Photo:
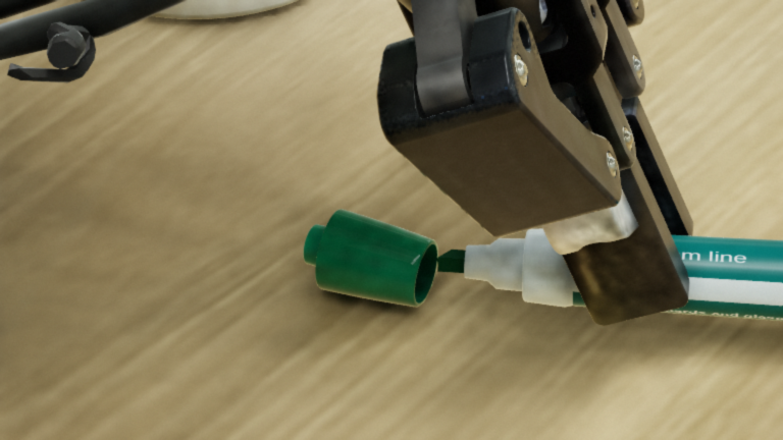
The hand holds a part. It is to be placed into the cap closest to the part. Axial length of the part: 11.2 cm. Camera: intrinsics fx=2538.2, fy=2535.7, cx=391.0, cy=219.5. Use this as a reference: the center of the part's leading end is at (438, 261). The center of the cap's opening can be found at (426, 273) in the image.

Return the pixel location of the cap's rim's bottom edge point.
(418, 303)
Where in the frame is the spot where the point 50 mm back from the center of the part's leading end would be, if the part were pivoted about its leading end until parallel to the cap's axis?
(655, 318)
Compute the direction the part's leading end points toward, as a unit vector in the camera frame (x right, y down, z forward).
[-0.99, -0.06, 0.12]
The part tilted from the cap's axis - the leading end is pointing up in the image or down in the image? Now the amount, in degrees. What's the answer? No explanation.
down, 11°
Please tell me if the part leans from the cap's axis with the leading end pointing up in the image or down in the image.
down
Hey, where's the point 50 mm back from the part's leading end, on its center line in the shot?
(666, 275)
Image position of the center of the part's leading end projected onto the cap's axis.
(444, 278)
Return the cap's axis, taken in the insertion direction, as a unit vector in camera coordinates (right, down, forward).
[-0.93, -0.24, 0.29]
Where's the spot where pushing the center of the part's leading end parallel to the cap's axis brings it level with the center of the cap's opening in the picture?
(420, 257)
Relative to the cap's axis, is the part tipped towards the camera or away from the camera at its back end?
away
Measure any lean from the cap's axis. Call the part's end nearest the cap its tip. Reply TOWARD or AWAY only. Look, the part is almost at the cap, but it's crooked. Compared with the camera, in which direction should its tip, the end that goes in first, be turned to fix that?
AWAY
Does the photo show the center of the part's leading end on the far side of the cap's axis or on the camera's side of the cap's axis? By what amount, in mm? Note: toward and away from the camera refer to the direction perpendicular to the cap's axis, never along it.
camera's side, 8 mm
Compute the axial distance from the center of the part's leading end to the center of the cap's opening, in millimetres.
4 mm
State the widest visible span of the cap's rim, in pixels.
60 px
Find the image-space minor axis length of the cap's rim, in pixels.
17 px
